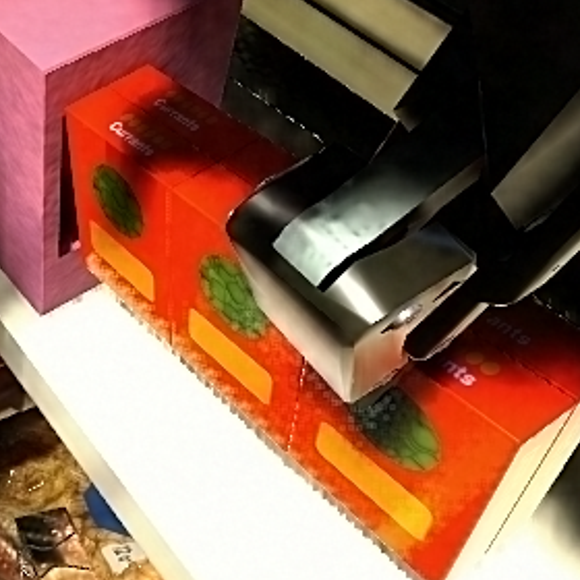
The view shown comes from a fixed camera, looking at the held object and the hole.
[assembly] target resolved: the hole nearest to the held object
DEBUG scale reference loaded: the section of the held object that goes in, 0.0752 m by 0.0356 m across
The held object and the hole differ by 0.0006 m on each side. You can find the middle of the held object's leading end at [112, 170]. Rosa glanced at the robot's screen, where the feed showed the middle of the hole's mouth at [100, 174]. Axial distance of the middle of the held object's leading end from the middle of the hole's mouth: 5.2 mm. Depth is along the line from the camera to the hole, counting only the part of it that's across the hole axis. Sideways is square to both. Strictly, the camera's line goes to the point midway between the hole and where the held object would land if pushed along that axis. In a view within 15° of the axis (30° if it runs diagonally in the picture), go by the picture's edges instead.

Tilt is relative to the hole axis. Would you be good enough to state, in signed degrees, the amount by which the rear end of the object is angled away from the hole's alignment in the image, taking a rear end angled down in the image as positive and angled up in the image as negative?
-4.3°

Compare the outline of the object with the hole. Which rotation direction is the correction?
Clockwise

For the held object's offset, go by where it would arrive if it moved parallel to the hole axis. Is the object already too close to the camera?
Yes

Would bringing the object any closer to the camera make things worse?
Yes

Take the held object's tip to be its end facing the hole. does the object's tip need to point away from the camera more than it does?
no

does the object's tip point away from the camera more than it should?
yes

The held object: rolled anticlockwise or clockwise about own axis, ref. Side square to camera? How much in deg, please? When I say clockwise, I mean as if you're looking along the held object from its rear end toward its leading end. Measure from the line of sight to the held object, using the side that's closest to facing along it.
clockwise, 34.1°

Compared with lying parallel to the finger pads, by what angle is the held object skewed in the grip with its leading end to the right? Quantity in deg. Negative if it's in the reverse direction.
-1.2

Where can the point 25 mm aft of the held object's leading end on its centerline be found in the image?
[156, 204]

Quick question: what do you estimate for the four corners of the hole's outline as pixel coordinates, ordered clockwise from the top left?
[62, 116], [149, 74], [130, 220], [57, 259]

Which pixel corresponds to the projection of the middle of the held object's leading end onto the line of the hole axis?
[108, 182]

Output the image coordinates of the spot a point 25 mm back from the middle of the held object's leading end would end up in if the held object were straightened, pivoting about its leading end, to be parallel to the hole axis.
[155, 211]

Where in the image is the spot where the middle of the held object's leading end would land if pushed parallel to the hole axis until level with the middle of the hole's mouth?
[103, 161]
